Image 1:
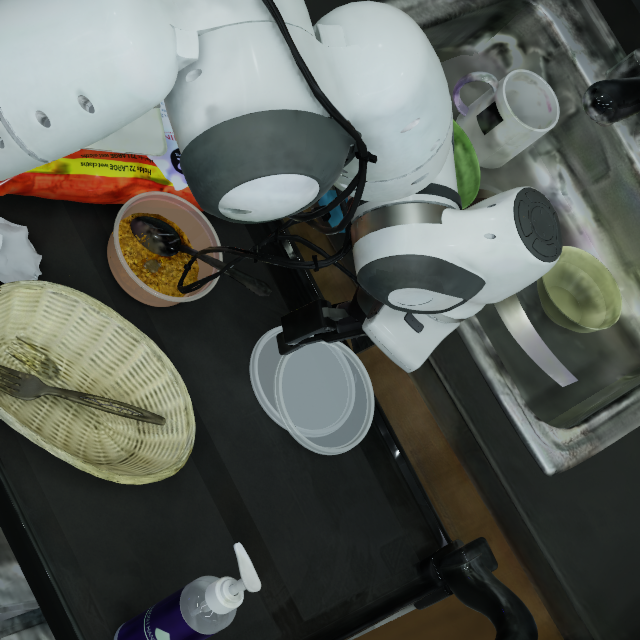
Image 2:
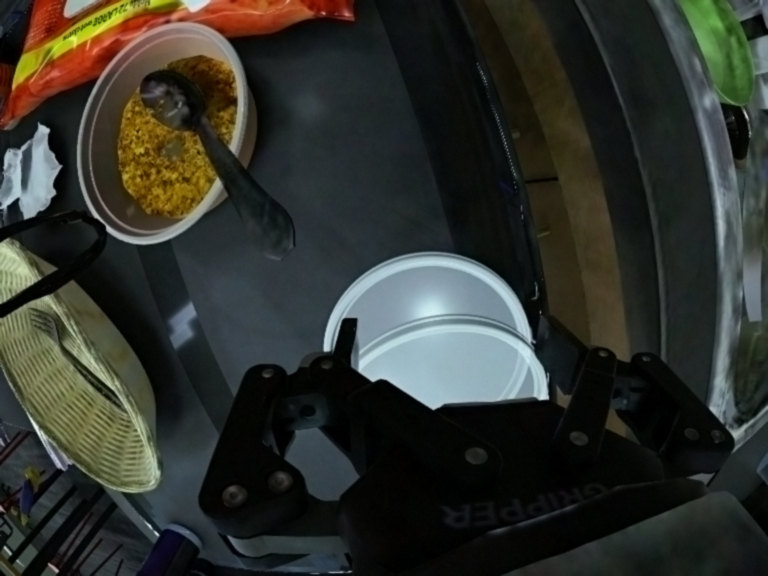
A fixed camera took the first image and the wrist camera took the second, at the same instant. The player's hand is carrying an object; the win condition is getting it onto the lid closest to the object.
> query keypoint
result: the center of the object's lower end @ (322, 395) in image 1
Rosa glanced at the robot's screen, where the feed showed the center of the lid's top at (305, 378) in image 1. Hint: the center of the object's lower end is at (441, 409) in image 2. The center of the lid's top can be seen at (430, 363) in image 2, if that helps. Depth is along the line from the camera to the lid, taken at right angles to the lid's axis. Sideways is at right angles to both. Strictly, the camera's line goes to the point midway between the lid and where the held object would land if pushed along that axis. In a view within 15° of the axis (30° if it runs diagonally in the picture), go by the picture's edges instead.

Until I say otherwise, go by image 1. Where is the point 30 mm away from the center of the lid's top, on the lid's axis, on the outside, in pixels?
(321, 366)

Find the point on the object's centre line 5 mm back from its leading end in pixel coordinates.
(325, 394)

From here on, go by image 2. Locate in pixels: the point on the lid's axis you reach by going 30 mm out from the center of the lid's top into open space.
(436, 391)

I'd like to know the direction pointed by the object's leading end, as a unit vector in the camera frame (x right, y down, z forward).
[-0.02, -0.40, 0.92]

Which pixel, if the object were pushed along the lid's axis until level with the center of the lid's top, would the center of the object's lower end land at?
(439, 398)

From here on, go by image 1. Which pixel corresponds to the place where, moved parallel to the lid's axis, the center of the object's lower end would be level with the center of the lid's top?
(317, 399)

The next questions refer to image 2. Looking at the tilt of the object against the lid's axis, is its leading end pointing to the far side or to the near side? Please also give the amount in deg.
Near side, 10°

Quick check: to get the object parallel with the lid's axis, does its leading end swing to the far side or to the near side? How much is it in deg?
Far side, 10°

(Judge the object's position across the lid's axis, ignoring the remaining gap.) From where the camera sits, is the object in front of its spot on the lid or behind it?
behind

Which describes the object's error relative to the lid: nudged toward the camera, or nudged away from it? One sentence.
It's nudged away from the camera.
